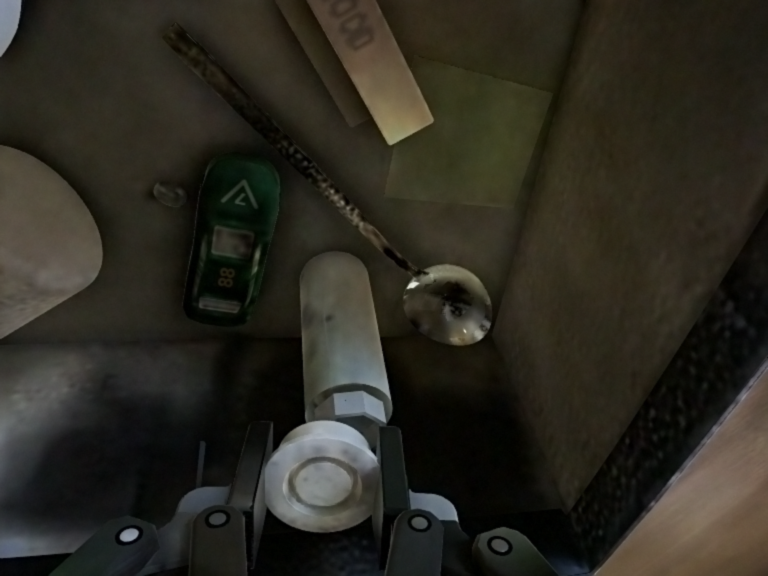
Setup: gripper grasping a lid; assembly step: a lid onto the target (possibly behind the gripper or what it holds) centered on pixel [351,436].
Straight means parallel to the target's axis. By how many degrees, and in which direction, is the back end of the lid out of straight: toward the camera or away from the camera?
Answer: 14°, toward the camera
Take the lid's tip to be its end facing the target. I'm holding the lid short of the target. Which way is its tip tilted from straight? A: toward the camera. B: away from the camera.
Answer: B
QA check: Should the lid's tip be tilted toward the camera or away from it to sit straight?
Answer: The tip should be tilted 14° toward the camera.
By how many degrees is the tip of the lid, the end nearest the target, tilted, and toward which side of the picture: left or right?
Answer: 5° to the right
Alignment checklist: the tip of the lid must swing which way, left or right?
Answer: left
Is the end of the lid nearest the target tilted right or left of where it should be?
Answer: right
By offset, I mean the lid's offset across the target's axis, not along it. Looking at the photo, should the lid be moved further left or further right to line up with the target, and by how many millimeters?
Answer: Further right, 8.7 mm
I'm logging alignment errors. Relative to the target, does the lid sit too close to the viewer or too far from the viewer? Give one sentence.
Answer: It sits too far from the viewer.
